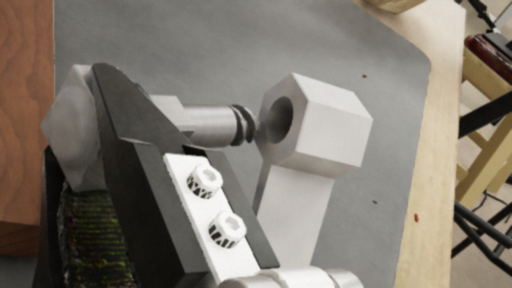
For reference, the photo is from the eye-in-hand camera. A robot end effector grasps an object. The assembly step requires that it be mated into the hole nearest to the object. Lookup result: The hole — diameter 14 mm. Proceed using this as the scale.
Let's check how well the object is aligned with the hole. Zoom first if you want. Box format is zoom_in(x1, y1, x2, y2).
zoom_in(150, 50, 320, 220)
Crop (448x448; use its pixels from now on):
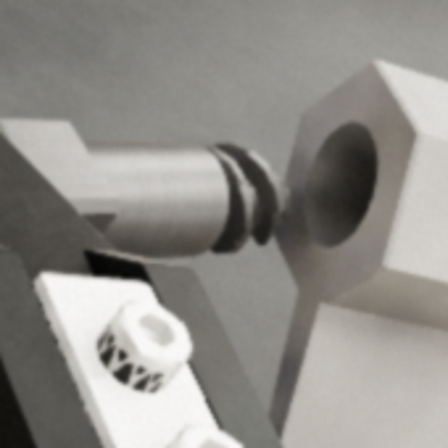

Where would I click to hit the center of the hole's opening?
(339, 184)

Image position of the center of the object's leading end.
(283, 197)

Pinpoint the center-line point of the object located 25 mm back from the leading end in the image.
(120, 200)

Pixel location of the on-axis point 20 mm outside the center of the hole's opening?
(178, 140)

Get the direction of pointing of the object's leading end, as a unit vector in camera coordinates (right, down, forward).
[0.65, -0.04, 0.76]

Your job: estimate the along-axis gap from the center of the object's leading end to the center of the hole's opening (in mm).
2 mm

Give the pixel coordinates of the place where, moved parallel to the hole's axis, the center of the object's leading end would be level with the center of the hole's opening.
(299, 202)

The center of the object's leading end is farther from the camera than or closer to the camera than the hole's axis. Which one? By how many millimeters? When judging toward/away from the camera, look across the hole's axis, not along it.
farther, 7 mm

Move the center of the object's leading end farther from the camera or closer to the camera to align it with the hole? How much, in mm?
closer, 7 mm

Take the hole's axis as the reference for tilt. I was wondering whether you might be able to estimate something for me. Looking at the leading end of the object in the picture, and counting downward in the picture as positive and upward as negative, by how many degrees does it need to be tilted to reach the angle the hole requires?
+10°

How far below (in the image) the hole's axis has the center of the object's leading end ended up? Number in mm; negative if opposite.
3

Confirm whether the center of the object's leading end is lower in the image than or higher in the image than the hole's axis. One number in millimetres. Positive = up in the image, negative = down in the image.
-3

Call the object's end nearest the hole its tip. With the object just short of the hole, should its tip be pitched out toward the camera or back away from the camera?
Out toward the camera
